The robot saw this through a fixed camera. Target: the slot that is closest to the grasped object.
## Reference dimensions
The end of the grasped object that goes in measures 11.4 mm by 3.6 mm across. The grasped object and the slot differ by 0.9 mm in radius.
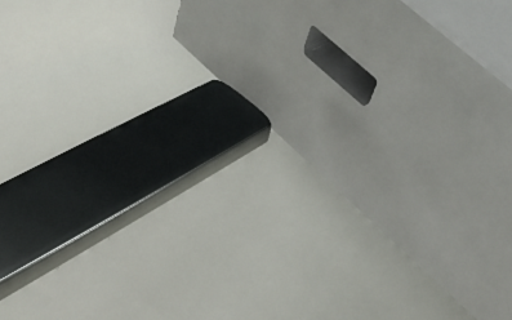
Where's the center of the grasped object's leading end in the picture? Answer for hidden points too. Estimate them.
(244, 107)
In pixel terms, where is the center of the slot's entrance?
(339, 66)
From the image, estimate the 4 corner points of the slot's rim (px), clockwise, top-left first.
(311, 23), (378, 80), (366, 109), (302, 52)
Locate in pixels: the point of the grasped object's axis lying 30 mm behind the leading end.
(51, 215)
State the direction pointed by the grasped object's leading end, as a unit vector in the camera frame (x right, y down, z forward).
[0.61, -0.37, 0.70]
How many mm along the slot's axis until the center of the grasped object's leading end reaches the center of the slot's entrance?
15.8 mm
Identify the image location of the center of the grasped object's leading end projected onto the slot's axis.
(256, 104)
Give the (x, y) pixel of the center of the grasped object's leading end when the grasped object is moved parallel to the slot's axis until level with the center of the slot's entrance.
(327, 69)
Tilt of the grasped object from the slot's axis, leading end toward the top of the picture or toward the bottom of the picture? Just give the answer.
up
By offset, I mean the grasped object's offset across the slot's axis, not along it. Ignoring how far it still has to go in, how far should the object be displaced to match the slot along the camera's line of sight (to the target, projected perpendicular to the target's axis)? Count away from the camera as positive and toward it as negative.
-2.6 mm
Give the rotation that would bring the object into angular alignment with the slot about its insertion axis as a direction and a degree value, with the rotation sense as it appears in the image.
clockwise 3 deg
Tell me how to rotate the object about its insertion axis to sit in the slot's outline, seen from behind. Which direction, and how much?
Clockwise, 3 degrees
